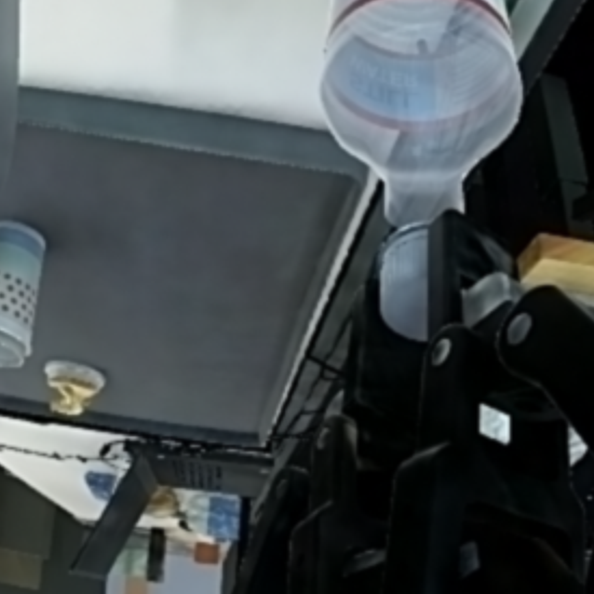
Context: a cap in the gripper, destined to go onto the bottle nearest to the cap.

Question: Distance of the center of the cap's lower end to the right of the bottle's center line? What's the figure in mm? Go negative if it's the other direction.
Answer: +1.7
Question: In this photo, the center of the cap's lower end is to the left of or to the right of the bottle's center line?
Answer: Right
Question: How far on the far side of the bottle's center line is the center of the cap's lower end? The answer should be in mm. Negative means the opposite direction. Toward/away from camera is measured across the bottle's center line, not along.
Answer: -11.1
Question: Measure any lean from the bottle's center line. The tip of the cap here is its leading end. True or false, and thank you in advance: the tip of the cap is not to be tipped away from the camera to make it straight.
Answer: True
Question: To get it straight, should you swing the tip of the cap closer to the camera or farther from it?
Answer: closer
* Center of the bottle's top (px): (423, 178)
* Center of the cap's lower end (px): (432, 260)
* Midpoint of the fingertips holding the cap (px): (433, 267)
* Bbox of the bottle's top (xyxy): [383, 152, 463, 201]
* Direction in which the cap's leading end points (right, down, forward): [0.01, -0.71, 0.70]
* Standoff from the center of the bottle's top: 34.6 mm
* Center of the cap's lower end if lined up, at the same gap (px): (426, 281)
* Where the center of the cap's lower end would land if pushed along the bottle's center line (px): (428, 153)
